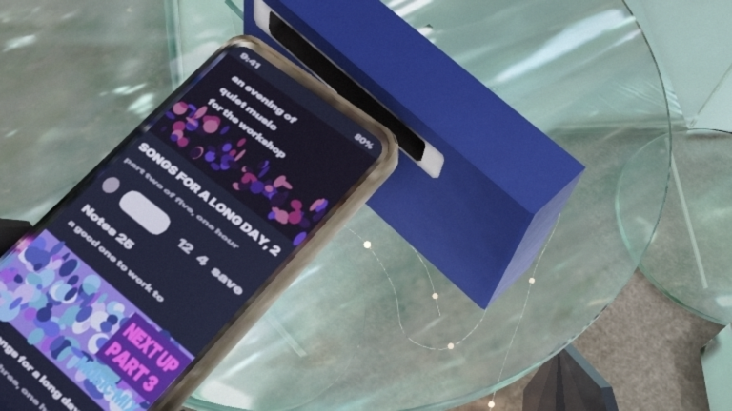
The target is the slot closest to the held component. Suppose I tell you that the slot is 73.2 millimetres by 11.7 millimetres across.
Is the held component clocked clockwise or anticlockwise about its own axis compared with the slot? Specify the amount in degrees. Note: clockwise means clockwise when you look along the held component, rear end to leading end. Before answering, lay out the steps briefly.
Across its leading end, its midline runs from (251, 39) to (400, 143)
Matched to the slot, that would run from (250, 36) to (400, 145)
So it's rolled about 2° anticlockwise
Final answer: anticlockwise, 2 degrees
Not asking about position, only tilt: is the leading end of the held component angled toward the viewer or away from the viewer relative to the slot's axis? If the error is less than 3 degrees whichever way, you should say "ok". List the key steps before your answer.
If it were straight, the held component would be seen about 62° from end-on
It's seen about 69° from end-on
Its rear end leans 69 - 62 = 7° away from the viewer, so its leading end points toward the viewer
Final answer: toward
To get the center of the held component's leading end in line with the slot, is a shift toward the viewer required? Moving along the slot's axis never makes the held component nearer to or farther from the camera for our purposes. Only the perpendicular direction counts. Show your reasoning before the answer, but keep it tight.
Leading end at (323, 89), slot at (343, 85)
Gap along the axis ≈ 6.0 mm
Pushed straight in, it lands at (336, 80)
Its miss has a component of 3.0 px away from the viewer
Scale that way ≈ 1.47 px/mm
Offset = 3.0 / 1.47 = 2.0 mm
Final answer: yes
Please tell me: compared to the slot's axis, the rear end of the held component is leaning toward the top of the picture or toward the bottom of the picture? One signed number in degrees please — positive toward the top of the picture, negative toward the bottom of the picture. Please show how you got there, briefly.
Leading end at (323, 89)
50 mm back along its center line: (220, 195)
If it were straight, that would be at (207, 172)
The difference has a component of 26.9 px toward the bottom of the picture
At about 3.22 px/mm, that's 26.9 / 3.22 = 8.4 mm
Its rear end leans asin(8.4 / 50) = 10° that way, so its leading end points toward the top of the picture
Final answer: -10
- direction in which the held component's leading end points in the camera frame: [0.64, -0.71, 0.30]
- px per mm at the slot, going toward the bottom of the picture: 3.0
